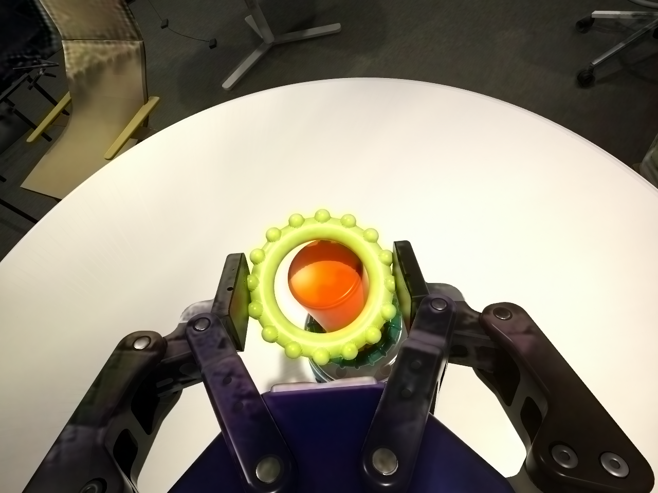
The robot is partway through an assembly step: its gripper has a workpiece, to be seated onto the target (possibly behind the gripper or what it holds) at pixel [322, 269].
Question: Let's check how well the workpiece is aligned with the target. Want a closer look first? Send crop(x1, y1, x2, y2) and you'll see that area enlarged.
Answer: crop(220, 170, 440, 390)
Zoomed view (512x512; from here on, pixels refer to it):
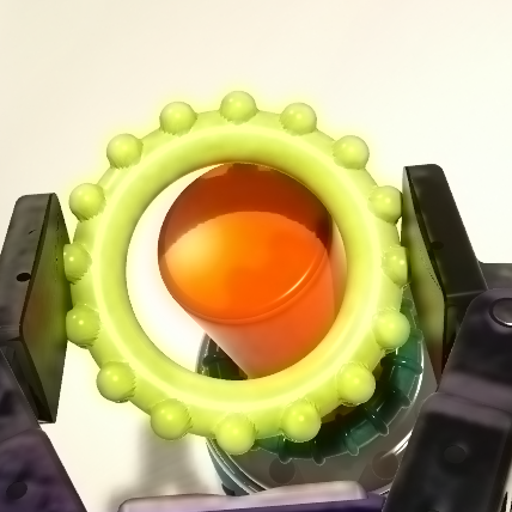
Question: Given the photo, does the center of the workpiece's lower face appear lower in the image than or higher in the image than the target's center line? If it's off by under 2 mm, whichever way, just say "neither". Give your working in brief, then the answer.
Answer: Lower end at (237, 274), target at (238, 231)
Gap along the axis ≈ 13.2 mm
Pushed straight on, it lands at (256, 299)
Its miss has a component of 70.0 px down in the image
Scale that way ≈ 4.27 px/mm
Offset = 70.0 / 4.27 = 16.4 mm
So: lower
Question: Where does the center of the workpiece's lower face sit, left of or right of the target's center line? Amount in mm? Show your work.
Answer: Lower end at (237, 274), target at (238, 231)
Gap along the axis ≈ 13.2 mm
Pushed straight on, it lands at (256, 299)
Its miss has a component of 17.5 px right
Scale that way ≈ 4.53 px/mm
Offset = 17.5 / 4.53 = 3.9 mm
So: right, 3.9 mm
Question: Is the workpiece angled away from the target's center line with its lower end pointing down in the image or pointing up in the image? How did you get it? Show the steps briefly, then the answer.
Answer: Lower end at (237, 274)
10 mm back along its center line: (236, 266)
If it were straight, that would be at (222, 253)
The difference has a component of 13.6 px down in the image
At about 4.86 px/mm, that's 13.6 / 4.86 = 2.8 mm
Its top leans asin(2.8 / 10) = 16° that way, so its lower end points up in the image
So: up
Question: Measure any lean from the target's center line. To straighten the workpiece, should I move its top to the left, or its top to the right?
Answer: Top to the left
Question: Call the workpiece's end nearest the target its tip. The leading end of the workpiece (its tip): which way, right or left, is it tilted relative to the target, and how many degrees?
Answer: Left, 15°
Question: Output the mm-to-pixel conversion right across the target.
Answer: 4.4
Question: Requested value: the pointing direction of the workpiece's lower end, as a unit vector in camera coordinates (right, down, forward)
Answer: [0.01, 0.24, 0.97]
